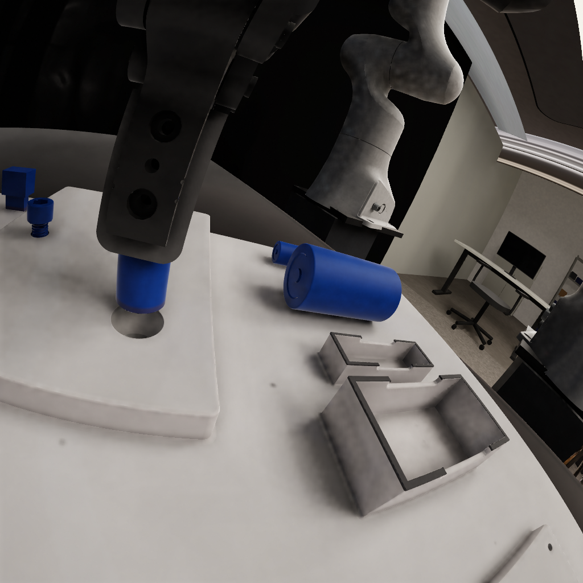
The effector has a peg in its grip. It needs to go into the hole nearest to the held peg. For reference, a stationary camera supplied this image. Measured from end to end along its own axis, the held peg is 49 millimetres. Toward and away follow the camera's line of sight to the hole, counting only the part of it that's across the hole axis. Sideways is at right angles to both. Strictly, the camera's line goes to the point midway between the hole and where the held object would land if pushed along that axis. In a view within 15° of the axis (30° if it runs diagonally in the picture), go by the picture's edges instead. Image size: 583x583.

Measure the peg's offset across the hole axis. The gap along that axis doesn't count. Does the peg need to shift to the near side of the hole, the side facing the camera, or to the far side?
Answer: near

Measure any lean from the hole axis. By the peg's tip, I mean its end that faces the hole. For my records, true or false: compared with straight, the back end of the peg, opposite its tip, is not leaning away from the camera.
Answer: False

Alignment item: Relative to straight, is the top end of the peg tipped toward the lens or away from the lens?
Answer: The top end is tipped 5° away from the lens.

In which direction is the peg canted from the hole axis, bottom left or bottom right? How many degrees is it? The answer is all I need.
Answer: right, 1°

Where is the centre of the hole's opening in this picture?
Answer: (137, 319)

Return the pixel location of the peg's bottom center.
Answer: (140, 300)

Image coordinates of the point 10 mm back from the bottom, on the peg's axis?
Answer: (143, 271)

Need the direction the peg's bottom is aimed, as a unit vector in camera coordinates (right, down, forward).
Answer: [-0.31, 0.86, 0.39]

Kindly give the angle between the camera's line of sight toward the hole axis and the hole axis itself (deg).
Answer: 50°

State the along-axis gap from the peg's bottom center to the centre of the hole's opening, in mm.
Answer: 3.3 mm

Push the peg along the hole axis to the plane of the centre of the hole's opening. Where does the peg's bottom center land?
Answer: (139, 308)
